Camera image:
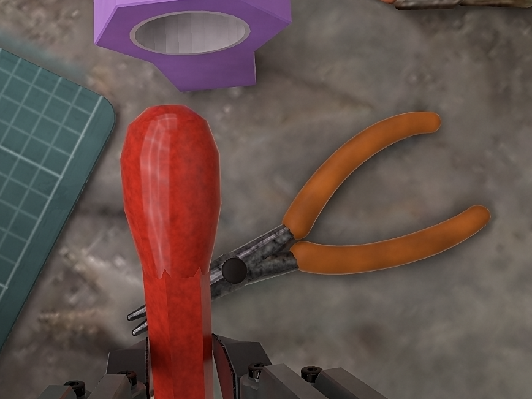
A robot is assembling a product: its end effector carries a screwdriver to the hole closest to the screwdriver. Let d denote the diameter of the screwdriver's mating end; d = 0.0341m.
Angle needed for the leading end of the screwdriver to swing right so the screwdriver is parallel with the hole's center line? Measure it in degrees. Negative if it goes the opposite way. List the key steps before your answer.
Leading end at [166, 107]
50 mm back along its center line: [175, 250]
If it were straight, that would be at [171, 251]
The difference has a component of 3.9 px right
At about 2.92 px/mm, that's 3.9 / 2.92 = 1.3 mm
Its rear end leans asin(1.3 / 50) = 1° that way, so its leading end points left
=> 1
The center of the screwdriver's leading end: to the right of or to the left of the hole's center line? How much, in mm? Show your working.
Leading end at [166, 107], hole at [189, 34]
Gap along the axis ≈ 25.7 mm
Pushed straight in, it lands at [164, 38]
Its miss has a component of 25.3 px left
Scale that way ≈ 2.8 px/mm
Offset = 25.3 / 2.8 = 9.0 mm
=> left, 9.0 mm
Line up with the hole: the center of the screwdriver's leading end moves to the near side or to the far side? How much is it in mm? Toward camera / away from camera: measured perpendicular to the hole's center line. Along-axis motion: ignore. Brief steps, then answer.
Leading end at [166, 107], hole at [189, 34]
Gap along the axis ≈ 25.7 mm
Pushed straight in, it lands at [164, 38]
Its miss has a component of 2.0 px to the far side
Scale that way ≈ 1.01 px/mm
Offset = 2.0 / 1.01 = 2.0 mm
=> near side, 2.0 mm
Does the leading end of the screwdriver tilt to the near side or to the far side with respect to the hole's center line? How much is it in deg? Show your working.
If it were straight, the screwdriver would be seen about 75° from end-on
It's seen about 83° from end-on
Its rear end leans 83 - 75 = 8° to the far side, so its leading end points to the near side
=> near side, 8 degrees
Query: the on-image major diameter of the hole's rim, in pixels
111 px
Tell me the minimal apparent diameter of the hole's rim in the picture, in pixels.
40 px
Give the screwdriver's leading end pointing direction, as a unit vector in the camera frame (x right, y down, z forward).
[-0.06, -1.00, 0.05]
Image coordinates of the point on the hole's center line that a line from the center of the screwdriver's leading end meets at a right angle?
[192, 104]
